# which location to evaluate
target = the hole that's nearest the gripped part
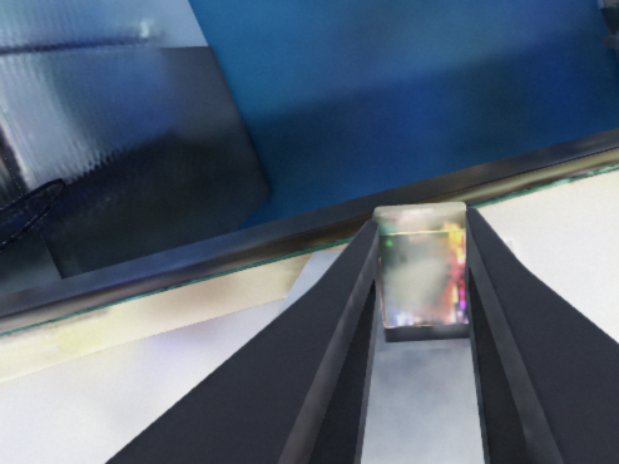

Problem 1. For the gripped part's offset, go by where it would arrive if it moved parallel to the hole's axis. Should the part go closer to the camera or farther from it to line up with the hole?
Closer
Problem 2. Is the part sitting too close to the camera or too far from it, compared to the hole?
Too far
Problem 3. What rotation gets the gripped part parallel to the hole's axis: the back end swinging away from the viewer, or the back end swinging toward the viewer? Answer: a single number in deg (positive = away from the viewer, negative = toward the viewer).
+1
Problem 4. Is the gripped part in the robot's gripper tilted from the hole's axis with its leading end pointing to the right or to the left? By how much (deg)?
0 deg
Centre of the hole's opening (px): (429, 332)
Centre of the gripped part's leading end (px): (428, 321)
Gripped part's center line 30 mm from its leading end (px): (420, 218)
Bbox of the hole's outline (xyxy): [380, 322, 476, 343]
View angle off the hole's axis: 52 deg
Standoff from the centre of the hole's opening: 2 mm
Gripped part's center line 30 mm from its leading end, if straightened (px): (420, 217)
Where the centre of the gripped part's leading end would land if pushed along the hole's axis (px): (428, 327)
